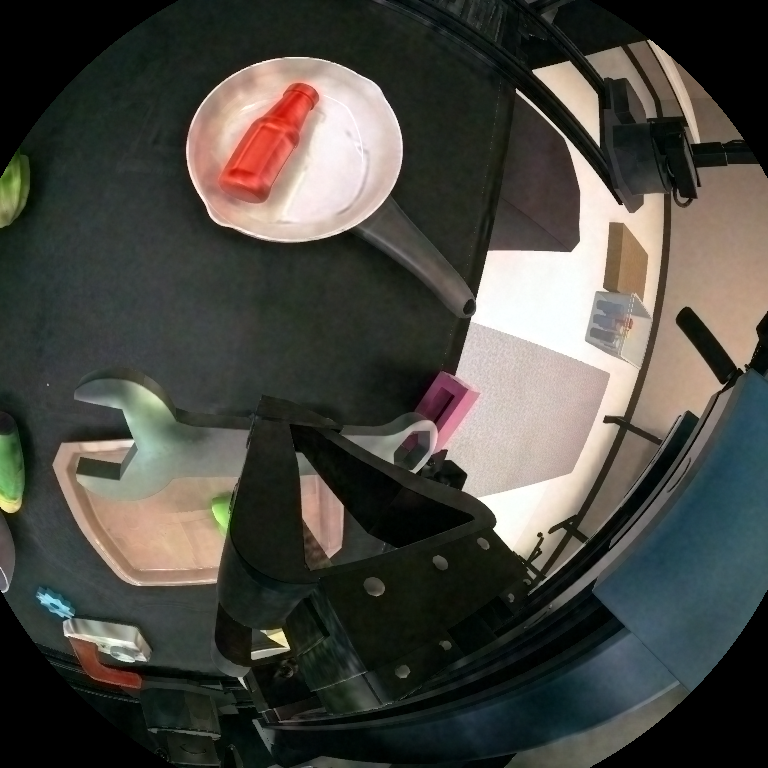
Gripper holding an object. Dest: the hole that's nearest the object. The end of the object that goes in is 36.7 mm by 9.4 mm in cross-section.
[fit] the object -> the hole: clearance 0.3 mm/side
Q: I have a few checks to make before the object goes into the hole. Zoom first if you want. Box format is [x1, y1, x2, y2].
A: [200, 280, 550, 630]
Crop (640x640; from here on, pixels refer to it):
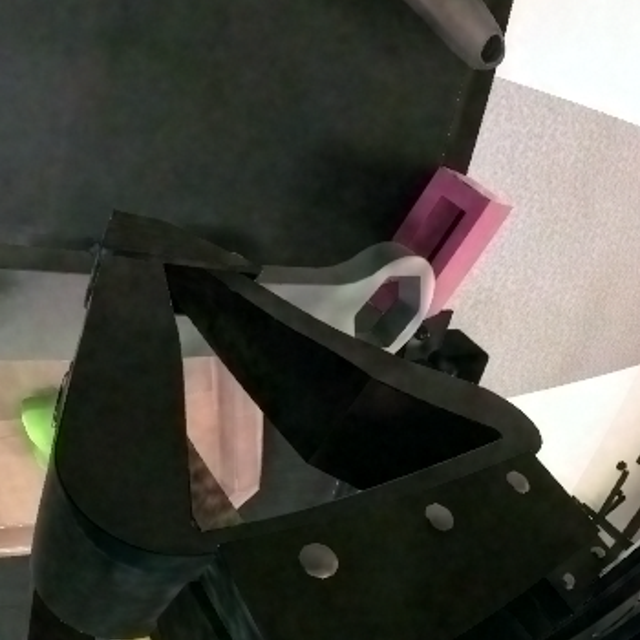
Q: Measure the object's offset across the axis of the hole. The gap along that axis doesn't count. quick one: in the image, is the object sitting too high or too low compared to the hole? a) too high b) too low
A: b
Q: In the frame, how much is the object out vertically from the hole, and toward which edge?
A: 17 mm, toward the bottom edge
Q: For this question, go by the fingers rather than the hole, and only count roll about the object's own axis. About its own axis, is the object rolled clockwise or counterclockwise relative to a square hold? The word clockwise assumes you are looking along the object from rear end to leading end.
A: counterclockwise
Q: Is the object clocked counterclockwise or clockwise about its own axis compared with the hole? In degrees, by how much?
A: 10 deg counterclockwise
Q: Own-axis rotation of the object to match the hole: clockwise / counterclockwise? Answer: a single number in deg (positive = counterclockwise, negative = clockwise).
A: -10
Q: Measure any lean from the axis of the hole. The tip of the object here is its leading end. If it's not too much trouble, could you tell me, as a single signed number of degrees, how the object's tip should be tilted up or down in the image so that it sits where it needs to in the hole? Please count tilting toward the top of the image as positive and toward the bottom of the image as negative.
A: +8°
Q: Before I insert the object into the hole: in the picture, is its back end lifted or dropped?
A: Lifted
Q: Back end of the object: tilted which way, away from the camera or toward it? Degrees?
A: Away from the camera, 16°
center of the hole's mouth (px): [422, 249]
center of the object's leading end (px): [417, 304]
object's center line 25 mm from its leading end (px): [362, 306]
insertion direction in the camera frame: [0.46, 0.08, 0.88]
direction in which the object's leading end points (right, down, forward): [0.71, 0.13, 0.69]
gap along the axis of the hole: 12 mm
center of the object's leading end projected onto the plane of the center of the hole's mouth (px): [428, 300]
